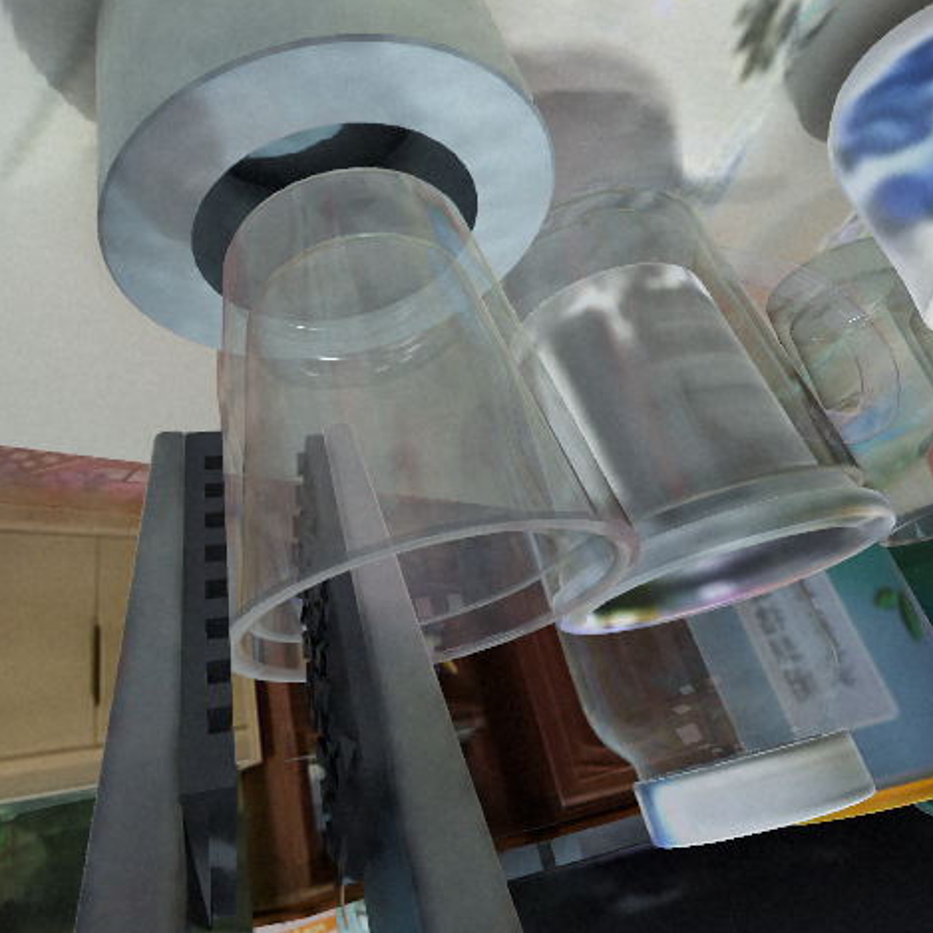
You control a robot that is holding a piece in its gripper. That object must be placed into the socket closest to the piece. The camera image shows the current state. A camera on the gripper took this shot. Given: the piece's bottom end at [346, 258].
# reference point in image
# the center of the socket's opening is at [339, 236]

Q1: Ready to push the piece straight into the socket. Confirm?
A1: Not yet. Swing the piece's rear end 3 deg to the far side, pivoting on its leading end. Move the piece 1.8 mm to the near side. Then push it straight in.

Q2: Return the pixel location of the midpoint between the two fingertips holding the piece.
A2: [255, 501]

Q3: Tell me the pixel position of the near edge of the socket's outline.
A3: [312, 127]

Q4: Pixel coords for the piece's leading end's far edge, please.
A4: [363, 328]

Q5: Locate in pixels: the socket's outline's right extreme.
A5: [478, 204]

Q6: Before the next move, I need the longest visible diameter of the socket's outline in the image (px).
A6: 290 px

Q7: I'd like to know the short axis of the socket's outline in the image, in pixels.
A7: 193 px

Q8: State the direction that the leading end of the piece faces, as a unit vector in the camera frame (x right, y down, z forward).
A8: [-0.22, -0.78, 0.59]

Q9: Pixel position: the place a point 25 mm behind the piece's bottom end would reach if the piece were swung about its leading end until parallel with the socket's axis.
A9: [380, 395]

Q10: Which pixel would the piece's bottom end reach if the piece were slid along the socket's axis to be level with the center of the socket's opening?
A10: [343, 243]

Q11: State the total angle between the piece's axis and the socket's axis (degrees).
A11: 3 deg
